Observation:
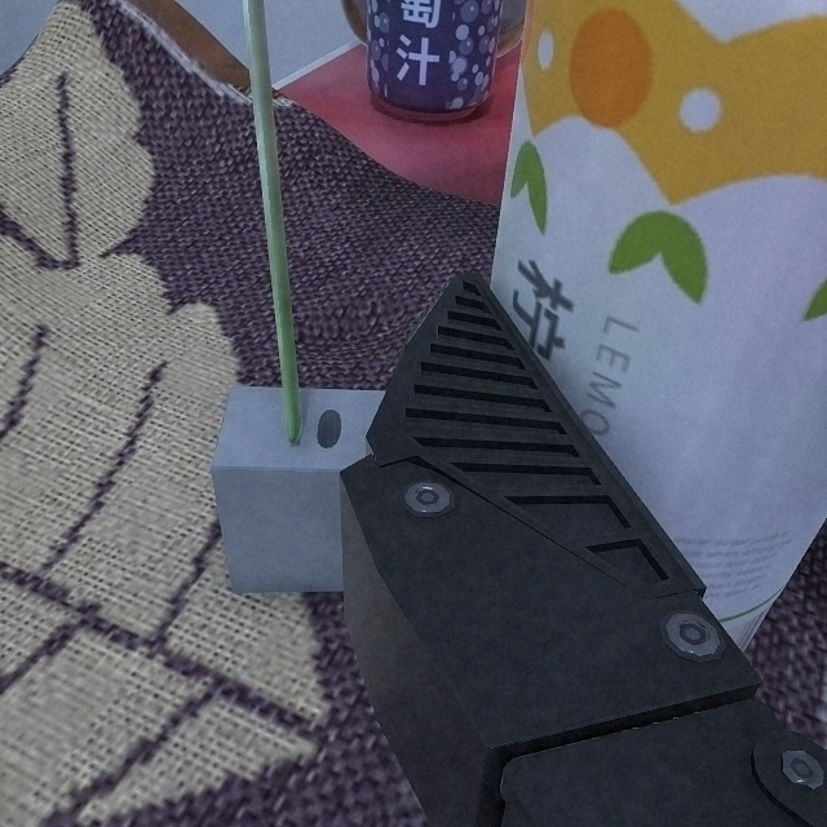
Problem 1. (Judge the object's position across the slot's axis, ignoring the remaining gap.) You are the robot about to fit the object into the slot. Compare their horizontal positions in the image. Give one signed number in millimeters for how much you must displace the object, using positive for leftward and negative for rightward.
-6.5 mm
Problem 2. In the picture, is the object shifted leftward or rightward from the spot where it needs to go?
It's shifted leftward.
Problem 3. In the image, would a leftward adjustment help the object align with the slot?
No
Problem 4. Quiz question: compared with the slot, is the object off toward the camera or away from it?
Toward it
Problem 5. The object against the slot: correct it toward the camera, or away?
away
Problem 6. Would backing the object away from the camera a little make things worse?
No
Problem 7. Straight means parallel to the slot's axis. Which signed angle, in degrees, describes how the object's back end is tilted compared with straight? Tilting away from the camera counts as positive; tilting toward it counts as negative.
+11°
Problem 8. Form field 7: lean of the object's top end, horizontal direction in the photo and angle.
Left, 2°
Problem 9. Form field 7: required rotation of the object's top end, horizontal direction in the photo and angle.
Right, 2°
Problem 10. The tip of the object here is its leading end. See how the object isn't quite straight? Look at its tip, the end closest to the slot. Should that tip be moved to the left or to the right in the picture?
Left
